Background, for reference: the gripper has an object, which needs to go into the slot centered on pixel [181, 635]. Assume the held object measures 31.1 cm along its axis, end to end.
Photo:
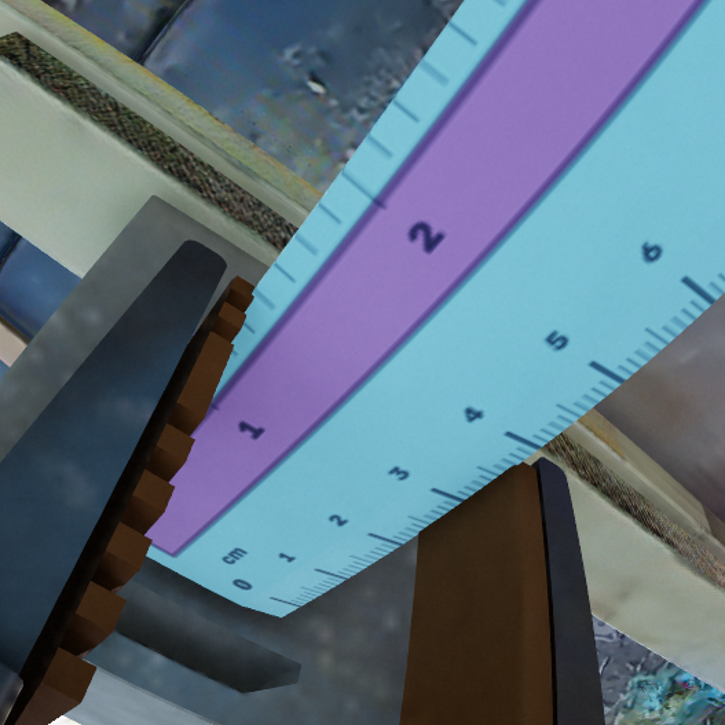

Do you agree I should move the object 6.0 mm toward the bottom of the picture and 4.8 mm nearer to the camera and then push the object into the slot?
Not yet. Swing the object's back end 2 deg toward the top of the picture and 4 deg further from the camera, pivoting on its leading end. Then make that move, and push it straight in.
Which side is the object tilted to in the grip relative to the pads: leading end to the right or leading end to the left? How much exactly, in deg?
0 deg
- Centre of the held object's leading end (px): (185, 570)
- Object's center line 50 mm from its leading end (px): (455, 331)
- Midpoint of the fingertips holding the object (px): (347, 423)
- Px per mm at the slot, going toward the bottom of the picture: 7.9
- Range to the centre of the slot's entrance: 9.0 cm
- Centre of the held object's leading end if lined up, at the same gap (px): (193, 626)
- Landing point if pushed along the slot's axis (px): (174, 580)
